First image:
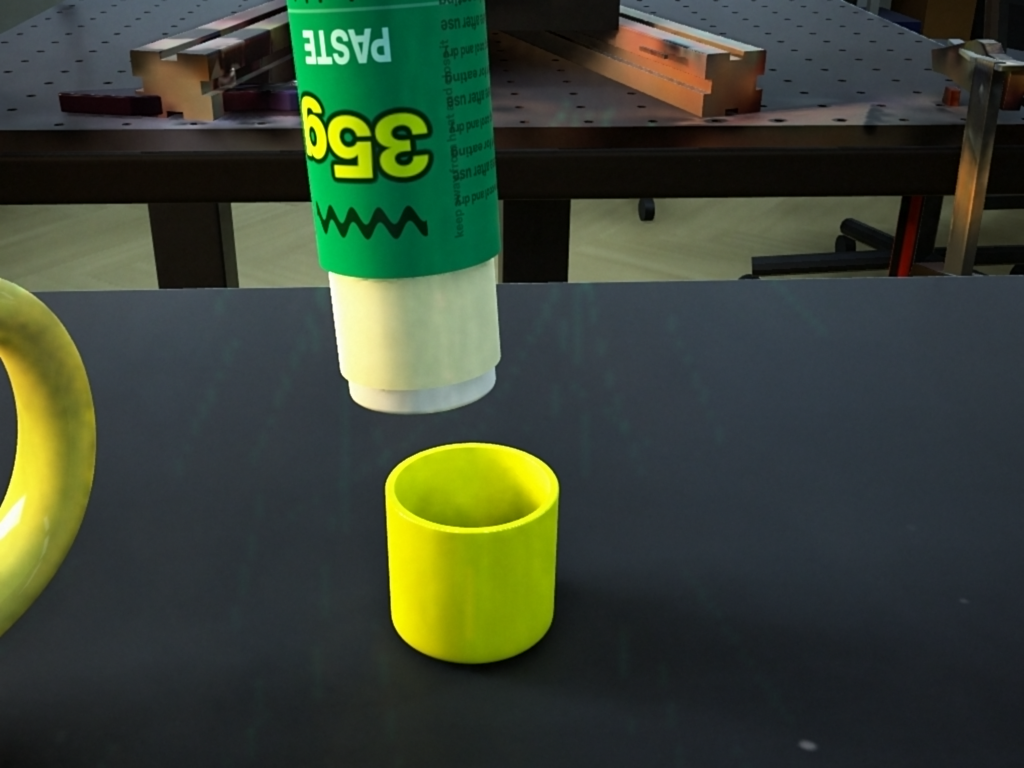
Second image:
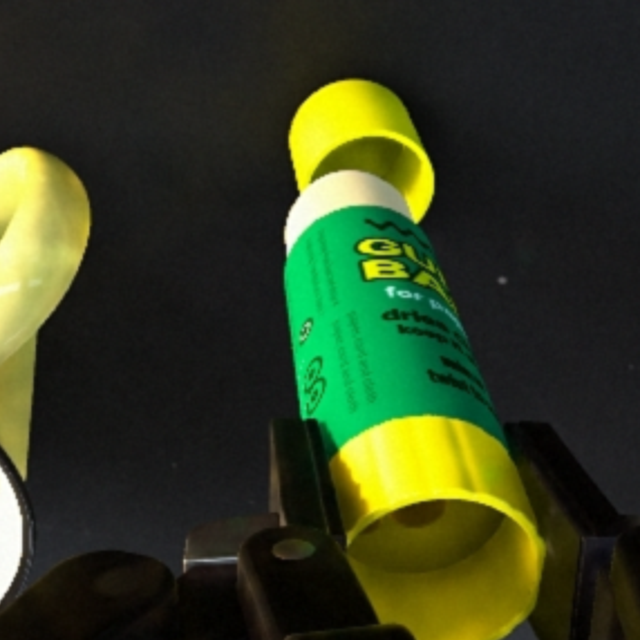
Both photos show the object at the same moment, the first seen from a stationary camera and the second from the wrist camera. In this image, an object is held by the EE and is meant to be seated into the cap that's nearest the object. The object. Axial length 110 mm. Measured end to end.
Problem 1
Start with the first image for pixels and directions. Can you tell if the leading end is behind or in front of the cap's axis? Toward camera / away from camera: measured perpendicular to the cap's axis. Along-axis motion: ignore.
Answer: Behind
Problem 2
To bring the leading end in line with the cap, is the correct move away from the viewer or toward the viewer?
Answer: Toward
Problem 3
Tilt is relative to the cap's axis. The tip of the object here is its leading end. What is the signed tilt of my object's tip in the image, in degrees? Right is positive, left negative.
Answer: 4°
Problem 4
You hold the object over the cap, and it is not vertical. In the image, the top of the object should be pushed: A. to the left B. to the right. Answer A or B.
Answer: B
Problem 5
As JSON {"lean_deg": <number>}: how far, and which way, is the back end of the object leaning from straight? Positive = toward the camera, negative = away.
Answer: {"lean_deg": -6}
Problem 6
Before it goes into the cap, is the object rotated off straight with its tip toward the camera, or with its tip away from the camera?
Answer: It's rotated with its tip toward the camera.
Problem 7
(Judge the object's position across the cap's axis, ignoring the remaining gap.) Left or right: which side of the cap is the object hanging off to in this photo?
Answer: left
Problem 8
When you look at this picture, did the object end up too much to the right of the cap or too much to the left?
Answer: left
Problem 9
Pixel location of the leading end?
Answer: [423, 388]
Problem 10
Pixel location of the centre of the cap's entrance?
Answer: [472, 485]
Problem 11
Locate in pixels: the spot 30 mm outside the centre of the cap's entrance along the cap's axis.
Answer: [471, 329]
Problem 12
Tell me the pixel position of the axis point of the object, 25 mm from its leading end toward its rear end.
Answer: [409, 245]
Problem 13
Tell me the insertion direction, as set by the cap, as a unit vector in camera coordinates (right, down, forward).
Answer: [-0.01, 0.90, 0.44]
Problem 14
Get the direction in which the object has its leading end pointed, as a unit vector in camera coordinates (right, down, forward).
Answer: [0.06, 0.93, 0.36]
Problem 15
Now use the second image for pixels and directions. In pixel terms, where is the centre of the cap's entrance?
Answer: [368, 190]
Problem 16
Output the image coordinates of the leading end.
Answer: [347, 223]
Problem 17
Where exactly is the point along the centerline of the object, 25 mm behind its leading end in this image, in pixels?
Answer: [360, 277]
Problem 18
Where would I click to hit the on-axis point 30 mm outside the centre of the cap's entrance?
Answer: [391, 262]
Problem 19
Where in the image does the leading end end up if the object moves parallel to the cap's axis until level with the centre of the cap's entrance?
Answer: [335, 180]
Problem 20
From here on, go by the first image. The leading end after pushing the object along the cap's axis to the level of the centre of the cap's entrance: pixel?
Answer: [425, 482]
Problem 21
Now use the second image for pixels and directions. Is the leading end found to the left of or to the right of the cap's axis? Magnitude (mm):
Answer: 6.5 mm left
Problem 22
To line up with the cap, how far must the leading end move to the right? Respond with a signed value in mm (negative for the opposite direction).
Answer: 6.5
